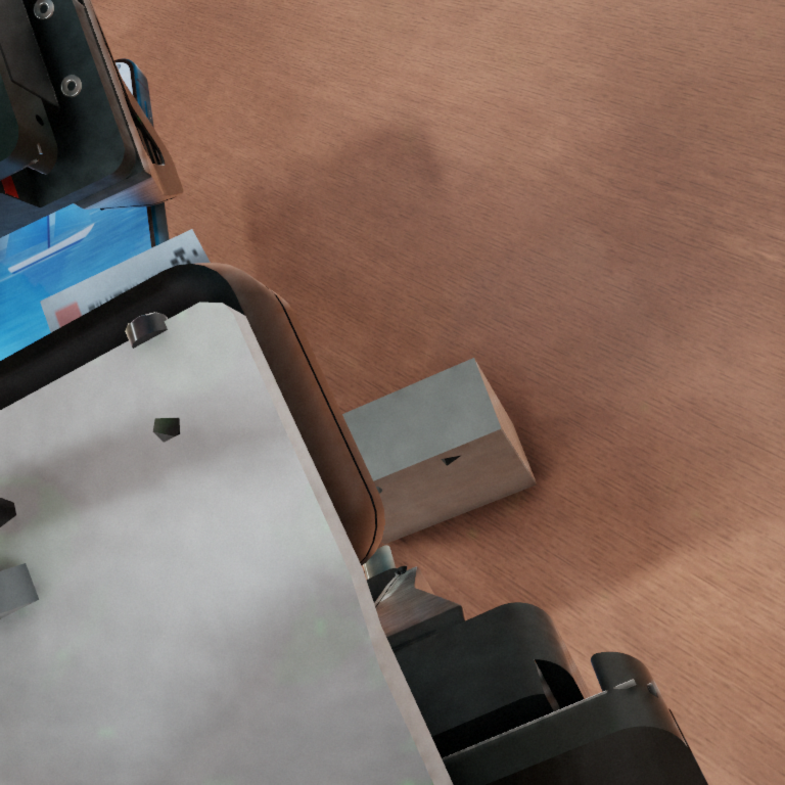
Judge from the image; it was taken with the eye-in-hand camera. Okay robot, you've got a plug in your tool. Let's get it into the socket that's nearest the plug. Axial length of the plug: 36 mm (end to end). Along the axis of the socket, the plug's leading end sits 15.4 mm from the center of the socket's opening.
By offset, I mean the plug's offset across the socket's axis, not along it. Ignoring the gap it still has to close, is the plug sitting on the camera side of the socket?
No

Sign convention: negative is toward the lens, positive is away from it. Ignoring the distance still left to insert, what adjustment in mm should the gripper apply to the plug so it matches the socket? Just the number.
-2.3

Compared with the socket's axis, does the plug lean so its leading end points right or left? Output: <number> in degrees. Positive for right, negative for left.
0

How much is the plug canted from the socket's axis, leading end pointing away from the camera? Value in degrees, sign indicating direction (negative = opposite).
+13

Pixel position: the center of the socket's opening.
(361, 496)

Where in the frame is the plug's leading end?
(375, 551)

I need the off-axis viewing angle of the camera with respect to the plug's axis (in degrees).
60°

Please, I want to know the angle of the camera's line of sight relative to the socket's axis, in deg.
69°

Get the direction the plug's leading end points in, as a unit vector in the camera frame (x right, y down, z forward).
[-0.25, -0.72, 0.65]

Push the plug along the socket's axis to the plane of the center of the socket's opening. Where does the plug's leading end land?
(360, 499)

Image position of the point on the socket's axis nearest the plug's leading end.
(375, 549)
